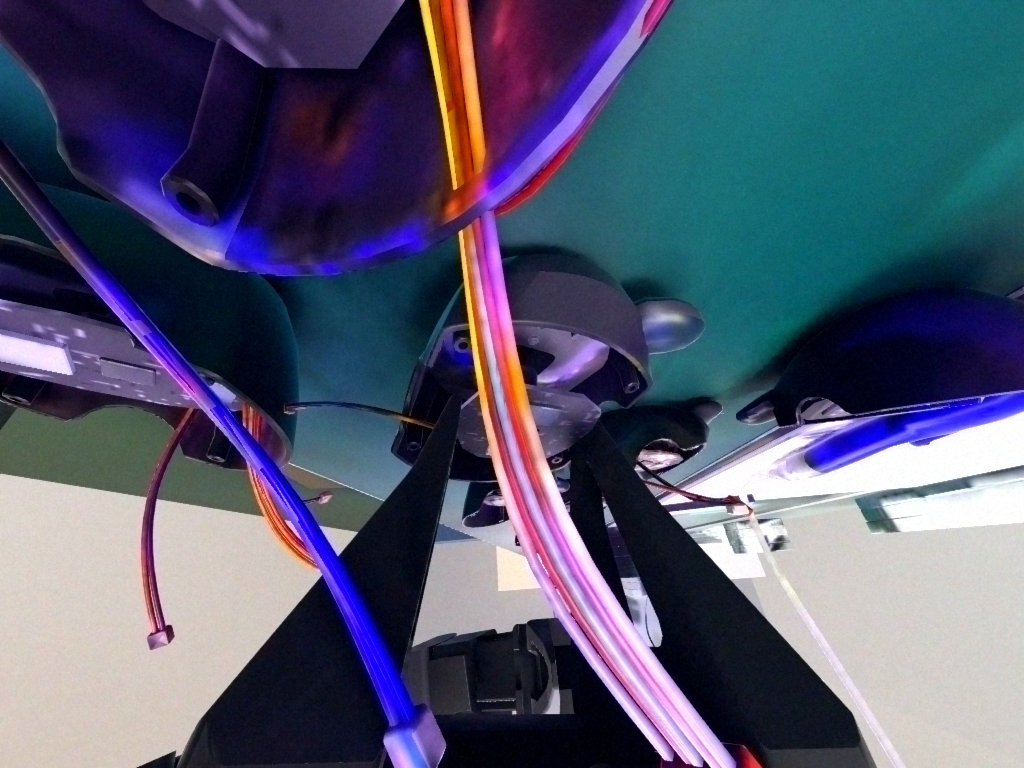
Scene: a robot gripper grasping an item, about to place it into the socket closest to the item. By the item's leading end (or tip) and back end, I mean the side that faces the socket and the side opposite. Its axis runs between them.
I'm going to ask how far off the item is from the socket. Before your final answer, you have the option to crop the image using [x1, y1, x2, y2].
[470, 290, 590, 410]
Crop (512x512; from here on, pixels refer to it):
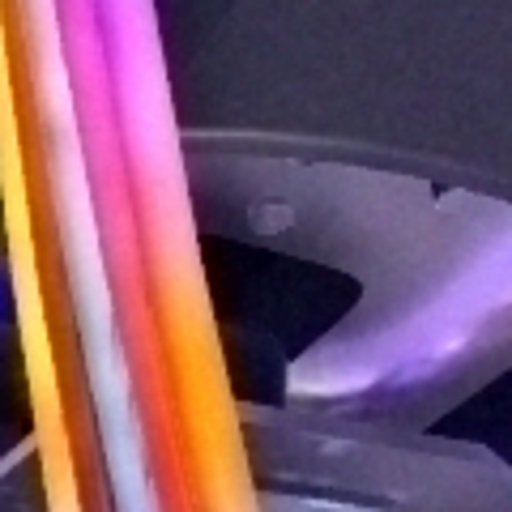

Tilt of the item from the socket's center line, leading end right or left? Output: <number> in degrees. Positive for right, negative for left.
7

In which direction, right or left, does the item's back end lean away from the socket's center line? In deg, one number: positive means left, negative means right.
7

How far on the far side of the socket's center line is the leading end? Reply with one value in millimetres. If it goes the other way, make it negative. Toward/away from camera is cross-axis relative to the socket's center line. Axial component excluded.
-0.1

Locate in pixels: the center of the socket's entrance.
[218, 316]

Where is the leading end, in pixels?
[219, 346]

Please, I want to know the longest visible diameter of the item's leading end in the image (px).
136

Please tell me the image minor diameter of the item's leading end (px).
70

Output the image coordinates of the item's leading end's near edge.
[216, 309]

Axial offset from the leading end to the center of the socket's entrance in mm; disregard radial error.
3.2 mm

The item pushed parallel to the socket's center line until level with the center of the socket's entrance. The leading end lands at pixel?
[216, 316]
